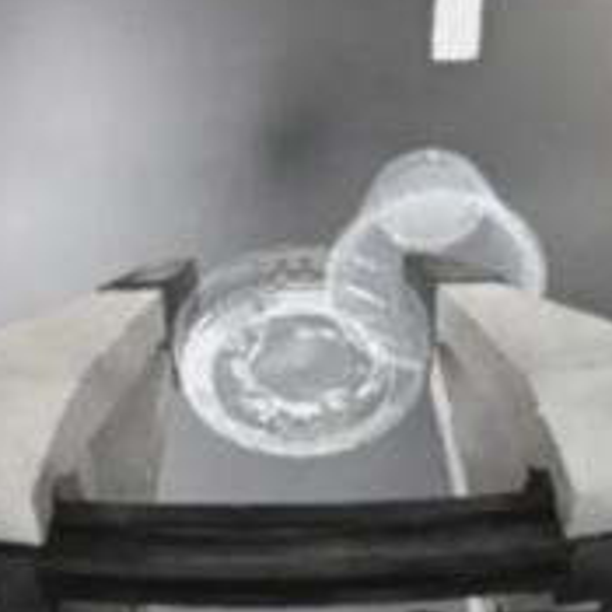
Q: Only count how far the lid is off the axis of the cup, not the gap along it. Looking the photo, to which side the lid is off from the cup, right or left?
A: Left
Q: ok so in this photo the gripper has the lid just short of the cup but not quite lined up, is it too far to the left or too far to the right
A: too far to the left
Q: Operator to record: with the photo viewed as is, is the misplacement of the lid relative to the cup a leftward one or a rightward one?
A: Leftward
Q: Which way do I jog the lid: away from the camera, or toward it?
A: toward
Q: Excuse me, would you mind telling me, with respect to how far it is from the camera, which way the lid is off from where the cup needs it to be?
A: Too far from the camera
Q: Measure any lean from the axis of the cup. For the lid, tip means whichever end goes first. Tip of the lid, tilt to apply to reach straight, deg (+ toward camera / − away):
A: -3°
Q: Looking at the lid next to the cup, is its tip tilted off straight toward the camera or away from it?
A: Its tip is tilted off toward the camera.
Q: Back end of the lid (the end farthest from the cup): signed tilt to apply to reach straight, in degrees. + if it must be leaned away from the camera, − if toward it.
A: -3°
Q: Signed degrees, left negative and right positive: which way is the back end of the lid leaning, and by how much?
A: +6°
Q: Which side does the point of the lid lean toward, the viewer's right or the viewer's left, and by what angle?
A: The viewer's left, 6°
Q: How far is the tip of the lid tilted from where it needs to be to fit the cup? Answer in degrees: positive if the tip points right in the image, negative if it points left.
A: -6°
